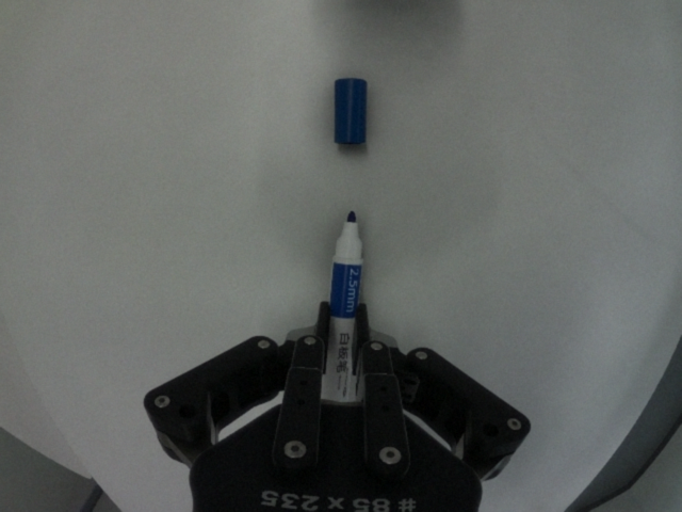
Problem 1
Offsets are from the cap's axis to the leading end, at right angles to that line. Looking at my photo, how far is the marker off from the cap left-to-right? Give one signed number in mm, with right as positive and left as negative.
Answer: +2 mm
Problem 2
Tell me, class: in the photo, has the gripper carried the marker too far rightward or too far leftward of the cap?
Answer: It has carried it too far rightward.
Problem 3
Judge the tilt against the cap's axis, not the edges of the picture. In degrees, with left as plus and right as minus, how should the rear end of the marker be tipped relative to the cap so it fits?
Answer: -4°
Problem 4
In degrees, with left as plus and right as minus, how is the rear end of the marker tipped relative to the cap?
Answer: +4°
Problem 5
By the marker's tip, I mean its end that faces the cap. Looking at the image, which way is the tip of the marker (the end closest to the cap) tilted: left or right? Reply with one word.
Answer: right
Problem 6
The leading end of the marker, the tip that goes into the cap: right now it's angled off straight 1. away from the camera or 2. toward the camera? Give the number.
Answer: 1
